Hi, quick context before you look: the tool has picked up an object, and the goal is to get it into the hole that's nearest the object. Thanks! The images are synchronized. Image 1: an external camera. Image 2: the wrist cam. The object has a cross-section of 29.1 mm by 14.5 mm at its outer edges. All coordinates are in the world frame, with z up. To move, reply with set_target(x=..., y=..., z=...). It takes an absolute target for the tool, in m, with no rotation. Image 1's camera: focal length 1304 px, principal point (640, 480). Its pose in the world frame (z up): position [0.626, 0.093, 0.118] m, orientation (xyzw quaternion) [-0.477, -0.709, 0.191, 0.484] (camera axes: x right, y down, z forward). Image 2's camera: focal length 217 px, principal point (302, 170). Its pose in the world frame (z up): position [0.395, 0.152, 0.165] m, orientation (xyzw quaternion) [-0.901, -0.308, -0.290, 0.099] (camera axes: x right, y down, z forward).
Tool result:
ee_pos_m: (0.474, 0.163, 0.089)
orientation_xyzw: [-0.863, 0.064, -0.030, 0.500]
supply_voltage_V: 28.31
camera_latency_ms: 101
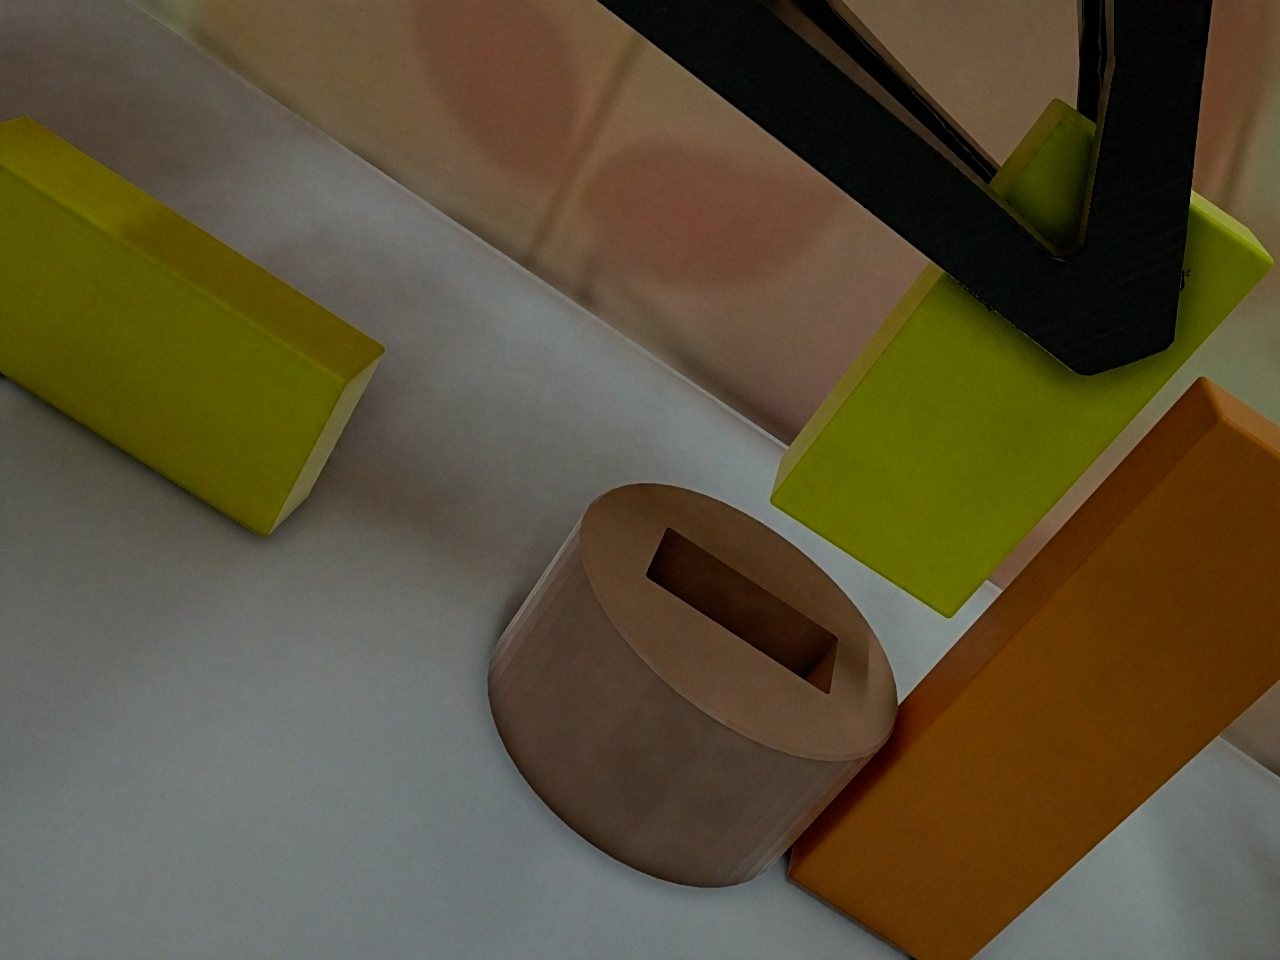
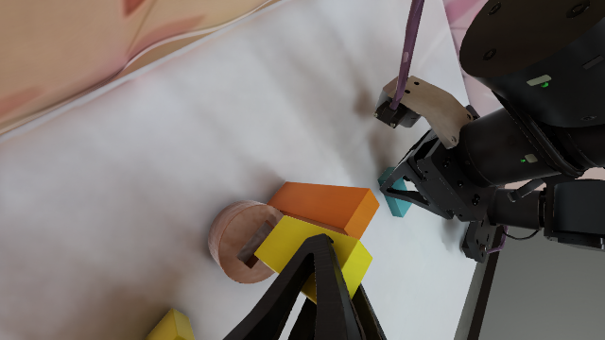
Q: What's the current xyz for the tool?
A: (0.474, 0.163, 0.089)
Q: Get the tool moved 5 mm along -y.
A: set_target(x=0.474, y=0.158, z=0.089)
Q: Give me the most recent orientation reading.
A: [-0.863, 0.064, -0.030, 0.500]
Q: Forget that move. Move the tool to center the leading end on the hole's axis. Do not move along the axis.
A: set_target(x=0.475, y=0.156, z=0.089)
